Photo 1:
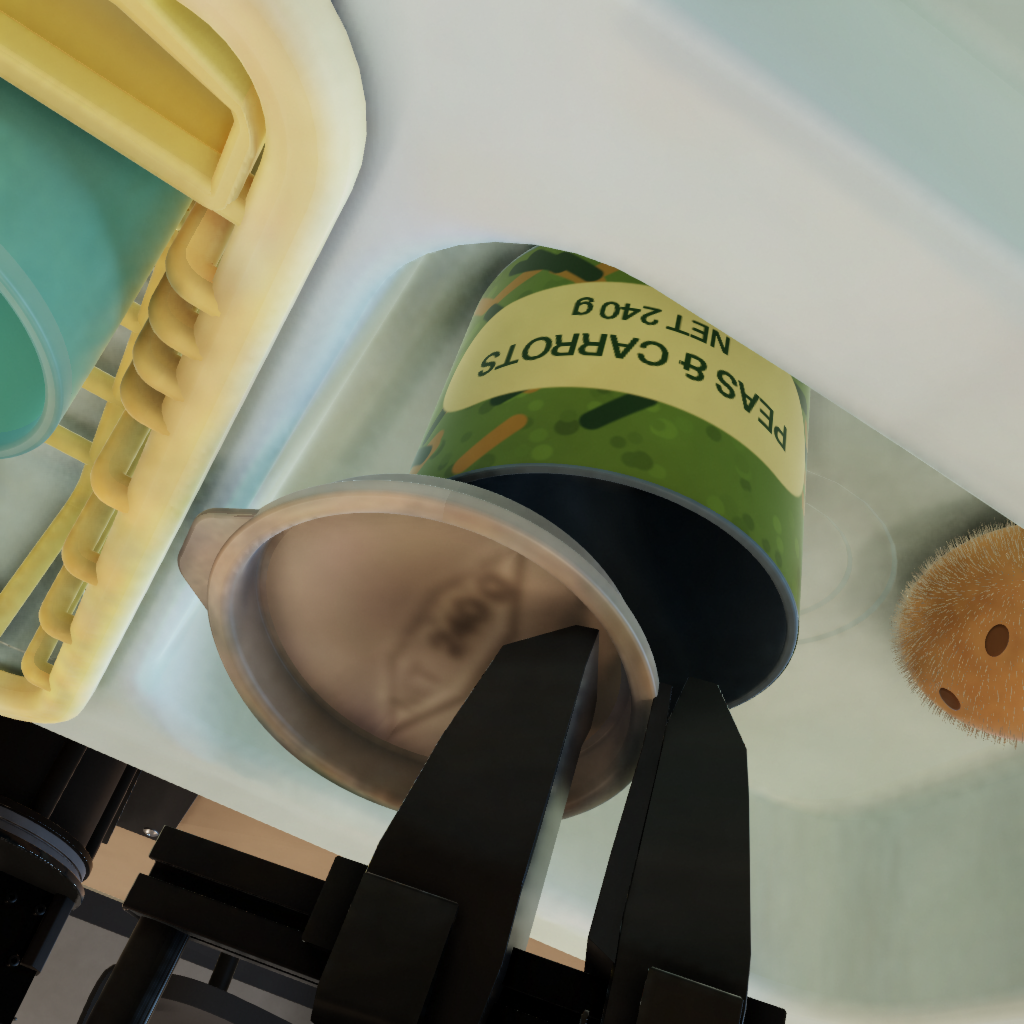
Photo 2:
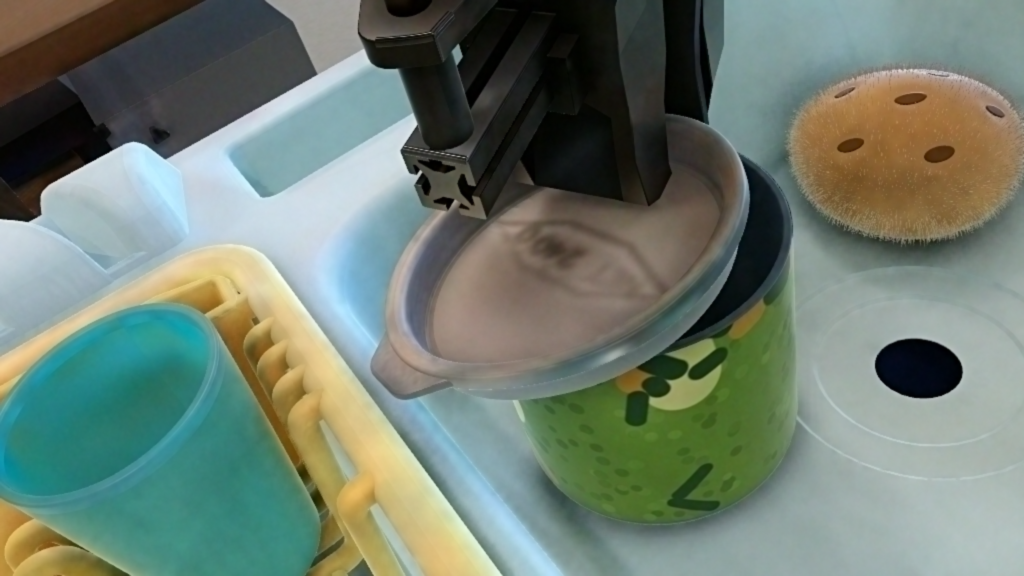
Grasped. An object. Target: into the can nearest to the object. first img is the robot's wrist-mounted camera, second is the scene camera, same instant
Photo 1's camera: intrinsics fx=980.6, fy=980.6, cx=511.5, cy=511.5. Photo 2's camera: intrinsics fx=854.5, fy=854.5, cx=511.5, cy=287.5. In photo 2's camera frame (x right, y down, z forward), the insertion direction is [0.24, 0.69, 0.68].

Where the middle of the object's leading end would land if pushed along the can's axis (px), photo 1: [457, 589]
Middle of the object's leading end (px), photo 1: [443, 634]

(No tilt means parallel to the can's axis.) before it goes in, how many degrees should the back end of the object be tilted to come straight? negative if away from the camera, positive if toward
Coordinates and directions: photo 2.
+6°
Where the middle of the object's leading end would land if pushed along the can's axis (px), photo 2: [581, 303]
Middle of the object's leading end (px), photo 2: [572, 270]
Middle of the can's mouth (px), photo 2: [621, 233]
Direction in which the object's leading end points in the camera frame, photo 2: [0.42, 0.70, 0.58]
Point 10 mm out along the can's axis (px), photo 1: [566, 670]

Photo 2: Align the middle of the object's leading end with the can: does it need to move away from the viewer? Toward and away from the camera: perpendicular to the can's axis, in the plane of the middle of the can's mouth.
Yes

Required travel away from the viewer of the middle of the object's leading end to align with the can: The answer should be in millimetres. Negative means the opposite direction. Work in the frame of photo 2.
+15.8
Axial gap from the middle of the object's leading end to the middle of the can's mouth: 8.4 mm
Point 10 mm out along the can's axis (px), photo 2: [612, 194]

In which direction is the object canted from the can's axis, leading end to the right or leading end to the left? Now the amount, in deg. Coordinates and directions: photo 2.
Right, 10 degrees

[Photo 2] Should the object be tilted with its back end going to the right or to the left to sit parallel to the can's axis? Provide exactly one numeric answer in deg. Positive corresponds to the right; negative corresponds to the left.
+10
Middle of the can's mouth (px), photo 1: [579, 614]
